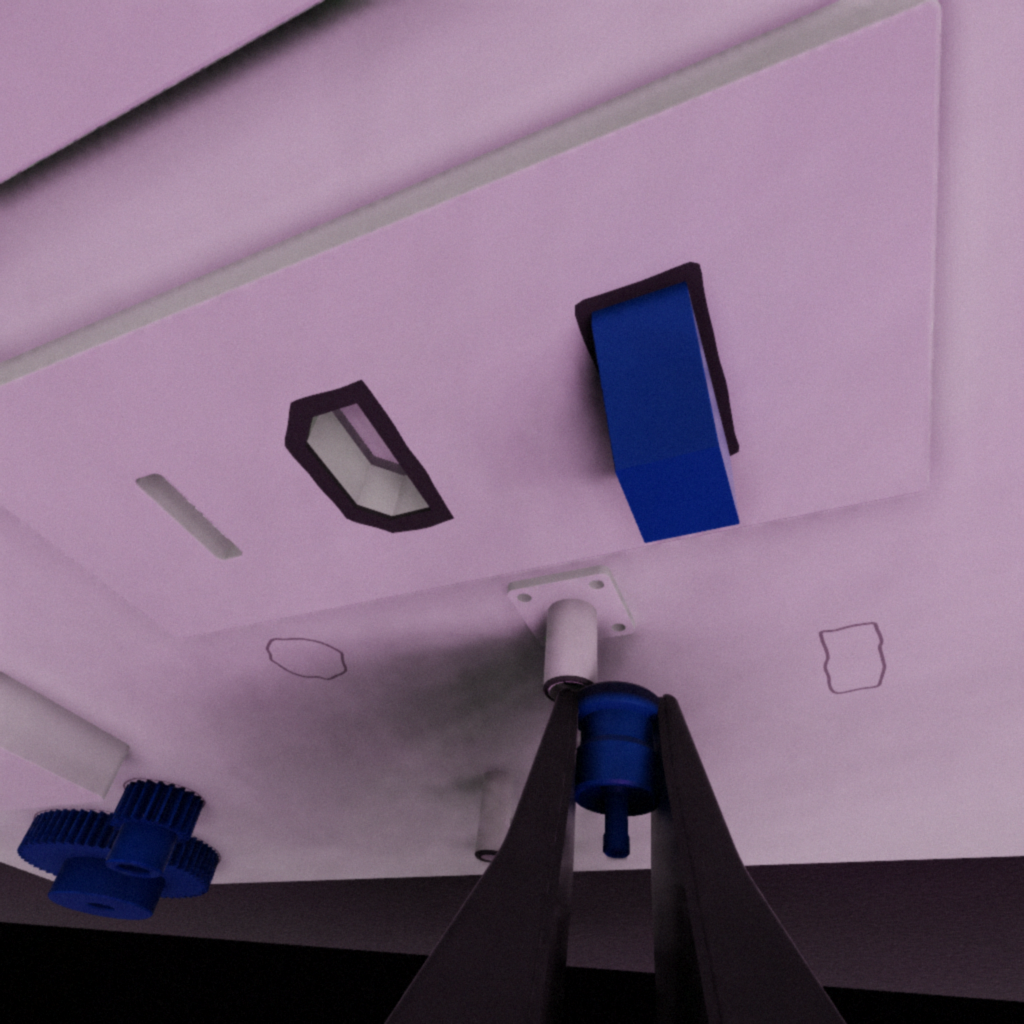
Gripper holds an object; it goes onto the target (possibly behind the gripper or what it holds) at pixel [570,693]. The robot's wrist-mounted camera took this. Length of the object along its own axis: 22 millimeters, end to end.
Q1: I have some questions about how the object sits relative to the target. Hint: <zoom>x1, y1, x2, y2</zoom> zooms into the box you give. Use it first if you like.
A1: <zoom>530, 650, 780, 900</zoom>
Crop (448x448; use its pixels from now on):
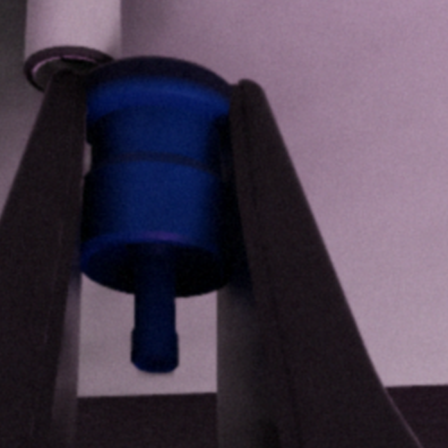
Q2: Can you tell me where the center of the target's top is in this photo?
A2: x=72, y=77
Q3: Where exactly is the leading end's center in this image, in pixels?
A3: x=155, y=94
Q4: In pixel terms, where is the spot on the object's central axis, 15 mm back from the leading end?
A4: x=154, y=274
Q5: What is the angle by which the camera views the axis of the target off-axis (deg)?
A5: 61
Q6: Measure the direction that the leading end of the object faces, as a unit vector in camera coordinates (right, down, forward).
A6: [0.11, -0.72, 0.68]
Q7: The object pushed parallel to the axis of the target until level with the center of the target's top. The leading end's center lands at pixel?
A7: x=155, y=88
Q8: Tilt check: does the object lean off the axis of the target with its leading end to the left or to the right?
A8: right
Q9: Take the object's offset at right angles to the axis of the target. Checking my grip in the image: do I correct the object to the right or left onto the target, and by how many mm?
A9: Left, 7.0 mm
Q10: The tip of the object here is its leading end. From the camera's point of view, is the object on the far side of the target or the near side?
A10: The far side
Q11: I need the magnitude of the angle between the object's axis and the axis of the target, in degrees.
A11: 2
